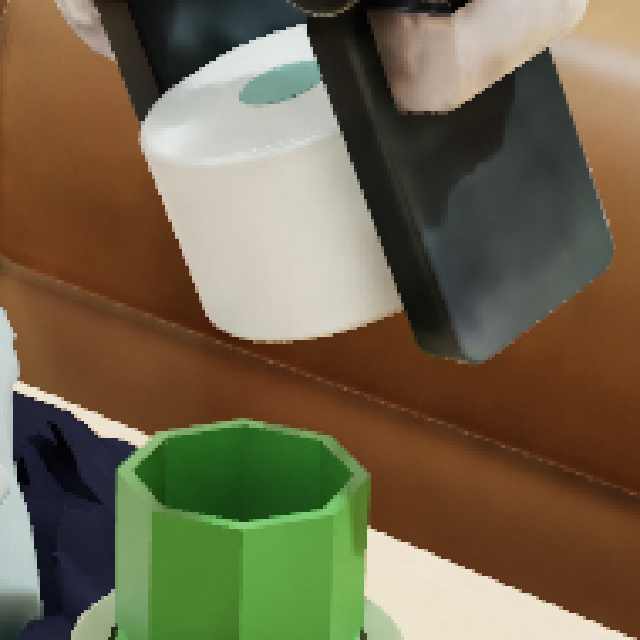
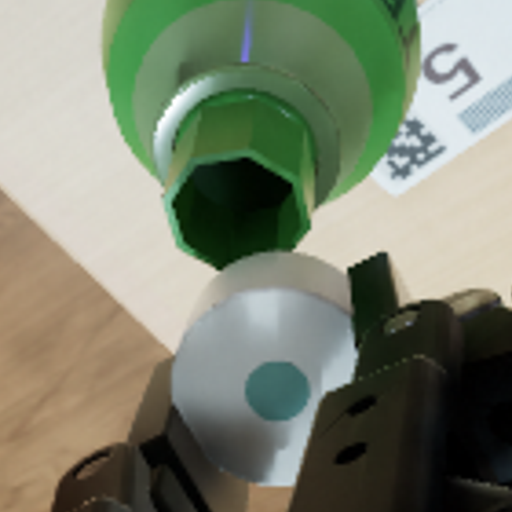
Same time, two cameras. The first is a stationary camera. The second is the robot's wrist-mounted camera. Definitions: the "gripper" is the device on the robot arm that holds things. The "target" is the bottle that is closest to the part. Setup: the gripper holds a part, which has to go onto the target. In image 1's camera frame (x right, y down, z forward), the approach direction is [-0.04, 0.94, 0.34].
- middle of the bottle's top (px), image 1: [243, 472]
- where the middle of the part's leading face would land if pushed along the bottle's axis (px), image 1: [342, 429]
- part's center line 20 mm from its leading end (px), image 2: [277, 389]
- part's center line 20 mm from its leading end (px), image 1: [284, 88]
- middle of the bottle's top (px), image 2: [236, 214]
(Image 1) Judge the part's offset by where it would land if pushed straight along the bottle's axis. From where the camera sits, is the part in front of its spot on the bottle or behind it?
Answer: behind
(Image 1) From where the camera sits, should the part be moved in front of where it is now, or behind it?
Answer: in front
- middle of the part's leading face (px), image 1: [349, 265]
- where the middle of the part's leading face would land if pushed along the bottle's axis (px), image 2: [287, 274]
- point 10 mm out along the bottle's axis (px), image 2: [231, 249]
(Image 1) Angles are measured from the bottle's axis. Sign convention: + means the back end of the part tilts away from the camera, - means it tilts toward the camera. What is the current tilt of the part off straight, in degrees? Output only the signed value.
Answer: -4
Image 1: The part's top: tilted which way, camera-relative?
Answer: Toward the camera.
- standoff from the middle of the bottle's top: 1.80 cm
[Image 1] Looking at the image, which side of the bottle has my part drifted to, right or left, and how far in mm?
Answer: Right, 9.8 mm
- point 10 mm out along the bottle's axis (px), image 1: [245, 379]
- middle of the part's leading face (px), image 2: [282, 342]
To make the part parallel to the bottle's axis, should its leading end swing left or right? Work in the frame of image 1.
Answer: left
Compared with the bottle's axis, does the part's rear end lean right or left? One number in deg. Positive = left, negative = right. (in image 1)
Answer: 20
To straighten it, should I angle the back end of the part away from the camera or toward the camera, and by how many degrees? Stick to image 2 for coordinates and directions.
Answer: Away from the camera, 20 degrees
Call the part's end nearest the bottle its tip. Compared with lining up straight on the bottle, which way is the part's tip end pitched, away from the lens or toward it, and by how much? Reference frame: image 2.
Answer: Away from the lens, 20°
